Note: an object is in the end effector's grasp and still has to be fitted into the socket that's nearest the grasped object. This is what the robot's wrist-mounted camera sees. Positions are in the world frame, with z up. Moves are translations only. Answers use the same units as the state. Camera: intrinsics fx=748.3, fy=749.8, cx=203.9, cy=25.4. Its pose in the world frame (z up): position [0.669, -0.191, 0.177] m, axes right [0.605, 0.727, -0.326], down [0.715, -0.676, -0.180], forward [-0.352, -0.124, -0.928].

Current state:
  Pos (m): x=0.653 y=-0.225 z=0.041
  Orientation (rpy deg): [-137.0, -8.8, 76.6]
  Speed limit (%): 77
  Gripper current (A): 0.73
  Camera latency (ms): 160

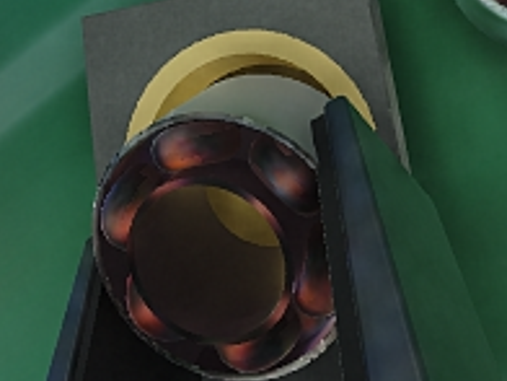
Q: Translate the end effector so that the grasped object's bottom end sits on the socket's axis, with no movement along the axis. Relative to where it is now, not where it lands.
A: x=-0.008 y=-0.002 z=0.000
